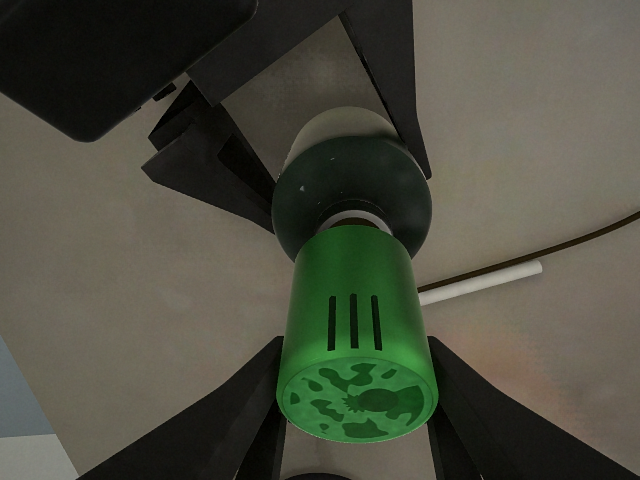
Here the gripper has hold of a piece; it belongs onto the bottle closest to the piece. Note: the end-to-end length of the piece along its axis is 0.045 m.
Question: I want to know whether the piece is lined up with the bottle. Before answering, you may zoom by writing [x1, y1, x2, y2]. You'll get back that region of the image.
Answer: [180, 150, 500, 470]
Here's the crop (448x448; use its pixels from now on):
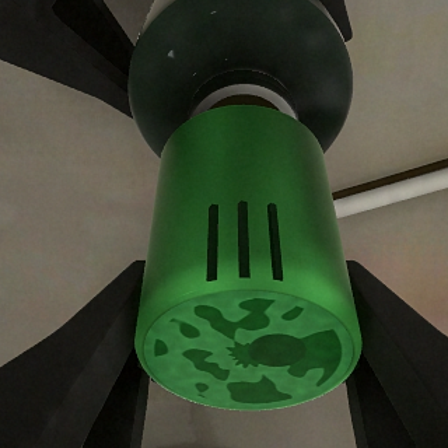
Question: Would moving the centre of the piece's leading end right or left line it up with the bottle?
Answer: right
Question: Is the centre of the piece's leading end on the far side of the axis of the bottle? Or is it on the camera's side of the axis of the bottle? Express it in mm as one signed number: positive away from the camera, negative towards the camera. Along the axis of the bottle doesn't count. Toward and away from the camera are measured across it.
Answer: 6
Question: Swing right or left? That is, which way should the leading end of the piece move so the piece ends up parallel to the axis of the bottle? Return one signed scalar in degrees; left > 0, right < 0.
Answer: 1
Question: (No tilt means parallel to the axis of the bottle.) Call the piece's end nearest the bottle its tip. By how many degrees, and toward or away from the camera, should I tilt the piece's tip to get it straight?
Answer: 11 degrees, away from the camera.
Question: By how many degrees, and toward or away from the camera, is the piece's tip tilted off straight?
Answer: 11 degrees, toward the camera.
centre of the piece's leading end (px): (241, 170)
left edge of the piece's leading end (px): (160, 175)
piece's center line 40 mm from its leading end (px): (246, 328)
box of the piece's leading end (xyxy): [159, 103, 324, 227]
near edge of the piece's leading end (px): (235, 103)
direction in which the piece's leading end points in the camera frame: [0.04, -0.60, 0.80]
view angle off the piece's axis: 41°
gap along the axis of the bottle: 5 mm
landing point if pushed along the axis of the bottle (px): (240, 159)
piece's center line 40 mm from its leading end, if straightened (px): (249, 294)
